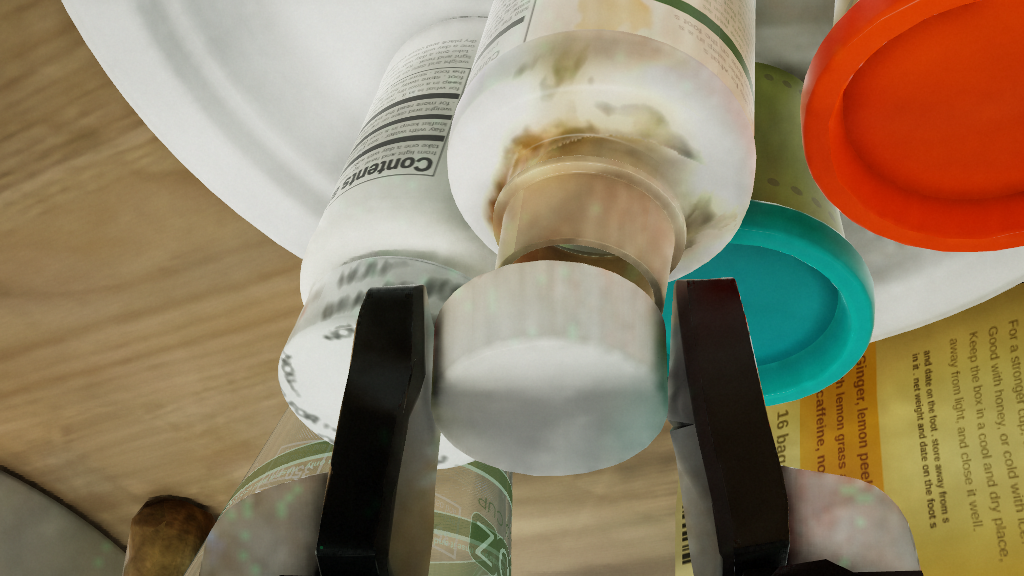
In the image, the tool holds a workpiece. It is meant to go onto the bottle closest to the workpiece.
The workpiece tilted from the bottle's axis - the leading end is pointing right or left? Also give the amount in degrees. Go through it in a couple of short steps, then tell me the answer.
Leading end at (549, 336)
10 mm back along its center line: (549, 406)
If it were straight, that would be at (536, 405)
The difference has a component of 13.0 px right
At about 8.95 px/mm, that's 13.0 / 8.95 = 1.5 mm
Its back end leans asin(1.5 / 10) = 9° that way, so its leading end points left
Answer: Left, 9°
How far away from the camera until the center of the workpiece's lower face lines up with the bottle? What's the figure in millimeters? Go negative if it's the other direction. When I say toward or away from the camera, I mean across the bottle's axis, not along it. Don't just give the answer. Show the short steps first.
Leading end at (549, 336), bottle at (577, 299)
Gap along the axis ≈ 7.8 mm
Pushed straight on, it lands at (559, 287)
Its miss has a component of 8.3 px towards the camera
Scale that way ≈ 5.31 px/mm
Offset = 8.3 / 5.31 = 1.6 mm
Answer: 1.6
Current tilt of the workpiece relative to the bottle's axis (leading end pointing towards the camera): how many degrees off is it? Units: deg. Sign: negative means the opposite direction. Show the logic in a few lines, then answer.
Leading end at (549, 336)
10 mm back along its center line: (549, 406)
If it were straight, that would be at (536, 405)
The difference has a component of 0.7 px towards the camera
At about 5.12 px/mm, that's 0.7 / 5.12 = 0.1 mm
Its back end leans asin(0.1 / 10) = 1° that way, so its leading end points away from the camera
Answer: -1
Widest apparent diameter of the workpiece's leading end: 231 px
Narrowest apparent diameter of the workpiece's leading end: 145 px
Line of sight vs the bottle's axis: 49°
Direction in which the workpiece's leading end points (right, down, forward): [0.03, -0.75, 0.66]
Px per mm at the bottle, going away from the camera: 5.3
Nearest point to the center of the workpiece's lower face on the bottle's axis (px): (568, 348)
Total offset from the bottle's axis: 2.9 mm
